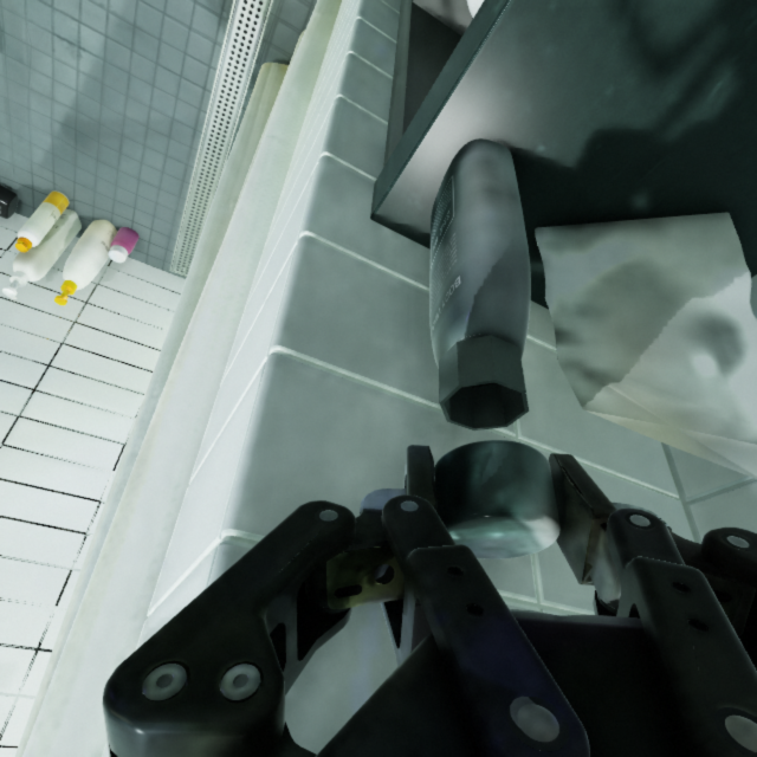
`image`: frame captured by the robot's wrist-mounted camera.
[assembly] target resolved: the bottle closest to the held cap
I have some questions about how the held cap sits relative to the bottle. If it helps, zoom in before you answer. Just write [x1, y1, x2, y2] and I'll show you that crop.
[350, 240, 650, 540]
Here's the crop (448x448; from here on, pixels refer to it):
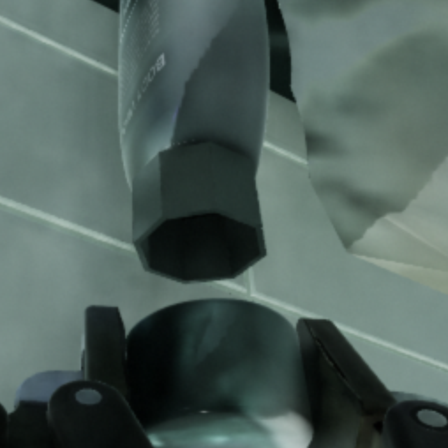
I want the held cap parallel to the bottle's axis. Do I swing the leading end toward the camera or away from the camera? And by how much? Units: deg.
0 degrees
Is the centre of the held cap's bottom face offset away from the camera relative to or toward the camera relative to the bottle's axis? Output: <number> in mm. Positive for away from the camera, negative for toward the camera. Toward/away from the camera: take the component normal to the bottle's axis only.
-3
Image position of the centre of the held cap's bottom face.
(208, 338)
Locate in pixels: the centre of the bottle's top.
(200, 249)
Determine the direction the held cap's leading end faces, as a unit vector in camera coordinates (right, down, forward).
[0.05, -0.79, 0.61]
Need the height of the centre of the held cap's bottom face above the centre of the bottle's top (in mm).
25
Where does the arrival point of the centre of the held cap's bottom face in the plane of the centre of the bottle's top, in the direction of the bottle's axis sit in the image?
(200, 243)
